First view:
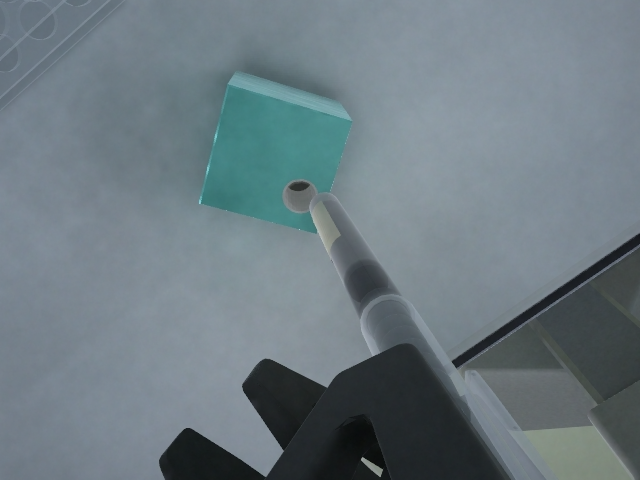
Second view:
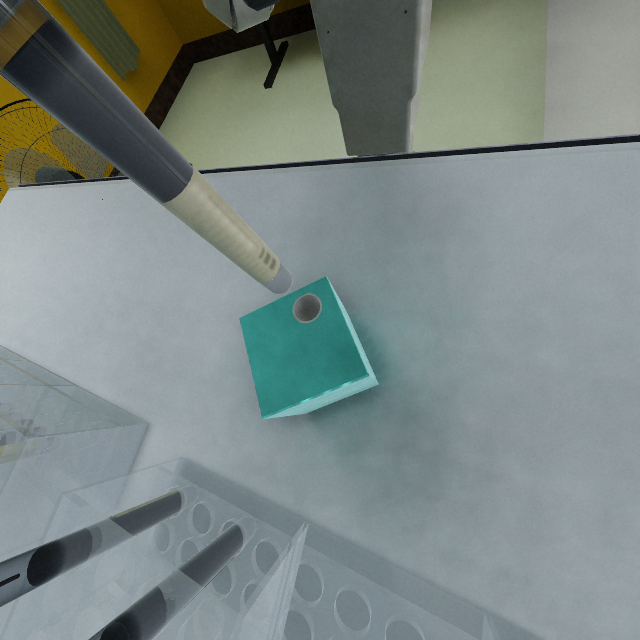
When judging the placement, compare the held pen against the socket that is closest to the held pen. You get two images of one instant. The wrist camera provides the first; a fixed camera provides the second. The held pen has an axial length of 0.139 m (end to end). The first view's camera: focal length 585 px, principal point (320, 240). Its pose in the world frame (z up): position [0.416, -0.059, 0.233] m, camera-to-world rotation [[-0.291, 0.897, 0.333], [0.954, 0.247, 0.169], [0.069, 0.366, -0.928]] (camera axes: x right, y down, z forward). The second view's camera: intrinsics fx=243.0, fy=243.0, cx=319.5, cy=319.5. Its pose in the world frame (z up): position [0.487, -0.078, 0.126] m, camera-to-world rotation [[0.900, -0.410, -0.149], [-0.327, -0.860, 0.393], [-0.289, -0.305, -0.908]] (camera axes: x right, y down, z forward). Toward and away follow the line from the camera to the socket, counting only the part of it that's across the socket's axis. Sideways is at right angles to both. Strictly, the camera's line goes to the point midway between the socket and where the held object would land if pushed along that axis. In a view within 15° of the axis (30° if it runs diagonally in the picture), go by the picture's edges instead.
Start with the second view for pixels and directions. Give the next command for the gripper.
Tilt the held pen's back end 4.7° towards the camera, pivoting on its leading end. Move the held pen 0.7 cm towards the camera. Then guide it straight in.
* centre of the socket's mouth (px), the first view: (300, 196)
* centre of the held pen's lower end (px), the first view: (323, 204)
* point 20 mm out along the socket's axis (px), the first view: (303, 215)
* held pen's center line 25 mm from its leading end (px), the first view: (336, 228)
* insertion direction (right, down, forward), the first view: [-0.07, -0.37, 0.93]
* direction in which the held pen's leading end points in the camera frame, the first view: [-0.15, -0.33, 0.93]
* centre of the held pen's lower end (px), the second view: (283, 284)
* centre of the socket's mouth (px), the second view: (306, 307)
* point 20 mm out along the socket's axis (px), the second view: (284, 285)
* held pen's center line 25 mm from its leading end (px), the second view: (236, 240)
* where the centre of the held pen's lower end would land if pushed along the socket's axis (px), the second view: (296, 297)
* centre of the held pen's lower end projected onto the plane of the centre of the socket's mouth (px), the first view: (320, 193)
